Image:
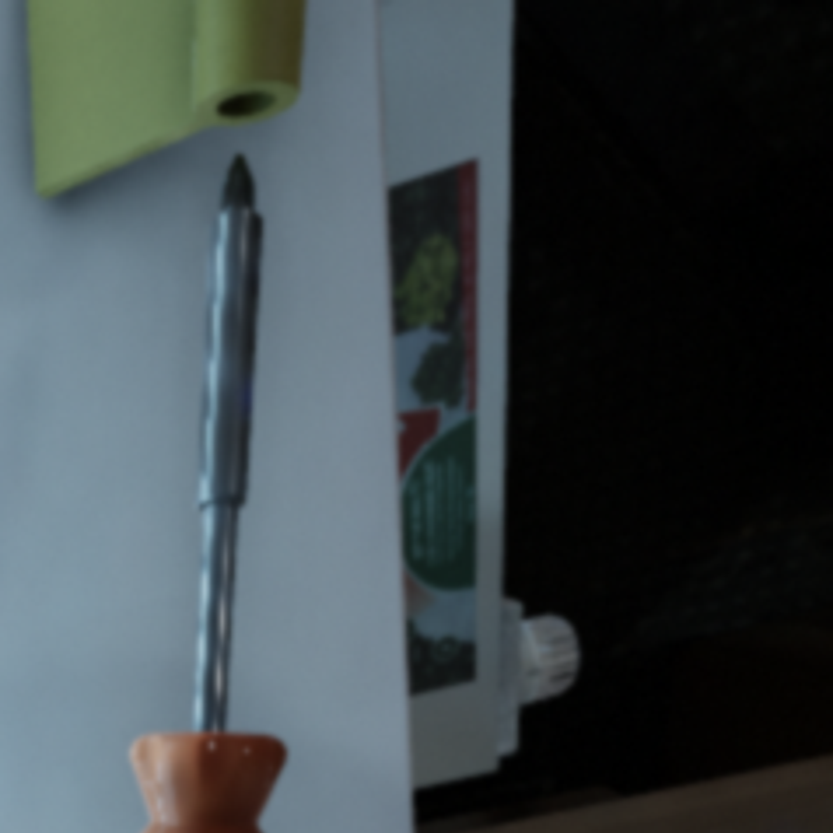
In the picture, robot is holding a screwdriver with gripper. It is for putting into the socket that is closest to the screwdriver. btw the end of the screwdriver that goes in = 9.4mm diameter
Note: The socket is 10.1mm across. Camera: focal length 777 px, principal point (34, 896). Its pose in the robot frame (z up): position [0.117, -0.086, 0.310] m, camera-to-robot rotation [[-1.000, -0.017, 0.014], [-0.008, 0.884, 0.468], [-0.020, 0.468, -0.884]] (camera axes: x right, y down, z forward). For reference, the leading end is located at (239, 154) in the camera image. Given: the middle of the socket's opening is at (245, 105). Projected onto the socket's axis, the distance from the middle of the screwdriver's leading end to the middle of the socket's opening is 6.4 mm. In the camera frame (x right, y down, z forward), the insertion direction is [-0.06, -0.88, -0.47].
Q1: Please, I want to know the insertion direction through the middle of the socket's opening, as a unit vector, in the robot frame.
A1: [0.07, -1.00, 0.00]
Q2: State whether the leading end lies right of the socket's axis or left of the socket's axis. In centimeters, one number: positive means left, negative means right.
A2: 0.1
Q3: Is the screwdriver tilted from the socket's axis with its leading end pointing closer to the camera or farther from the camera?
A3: Farther
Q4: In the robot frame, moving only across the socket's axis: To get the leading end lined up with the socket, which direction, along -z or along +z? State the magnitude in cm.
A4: 0.0 cm
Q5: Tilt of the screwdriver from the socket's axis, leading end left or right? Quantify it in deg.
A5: Right, 1°
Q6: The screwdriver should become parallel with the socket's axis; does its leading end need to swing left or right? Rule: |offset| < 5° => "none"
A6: none
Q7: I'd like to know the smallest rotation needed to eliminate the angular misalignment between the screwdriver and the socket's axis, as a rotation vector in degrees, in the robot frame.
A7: [-19, -1, 4]
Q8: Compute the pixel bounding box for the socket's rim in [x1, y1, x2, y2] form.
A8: [216, 91, 275, 117]
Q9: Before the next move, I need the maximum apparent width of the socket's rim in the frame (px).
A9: 61 px
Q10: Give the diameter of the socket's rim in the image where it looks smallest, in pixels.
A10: 23 px
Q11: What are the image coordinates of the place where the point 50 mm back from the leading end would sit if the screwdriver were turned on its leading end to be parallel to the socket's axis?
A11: (225, 472)
